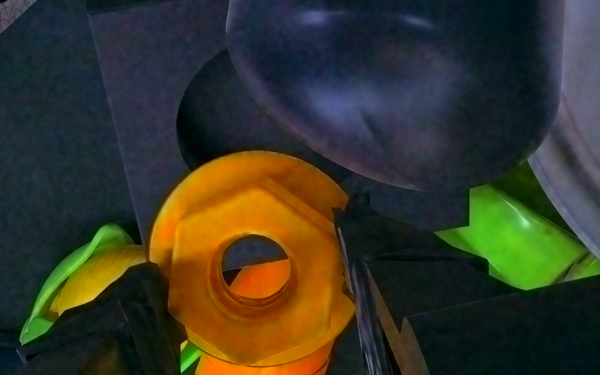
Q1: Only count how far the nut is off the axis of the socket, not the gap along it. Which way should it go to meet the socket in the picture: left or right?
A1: Right

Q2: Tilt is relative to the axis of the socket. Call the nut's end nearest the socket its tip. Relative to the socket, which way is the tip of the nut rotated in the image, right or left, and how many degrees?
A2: Right, 5 degrees

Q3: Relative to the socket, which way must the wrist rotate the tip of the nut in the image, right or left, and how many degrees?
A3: Left, 5 degrees

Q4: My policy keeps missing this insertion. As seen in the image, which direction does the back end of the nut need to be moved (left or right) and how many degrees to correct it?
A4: Right, 5 degrees

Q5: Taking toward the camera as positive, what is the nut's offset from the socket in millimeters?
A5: -5.1 mm

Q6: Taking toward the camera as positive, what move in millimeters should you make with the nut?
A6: 5.1 mm

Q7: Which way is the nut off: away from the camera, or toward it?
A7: away

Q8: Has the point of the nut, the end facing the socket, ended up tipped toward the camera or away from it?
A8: Away from it

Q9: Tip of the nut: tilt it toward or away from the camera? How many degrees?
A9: Toward, 31°
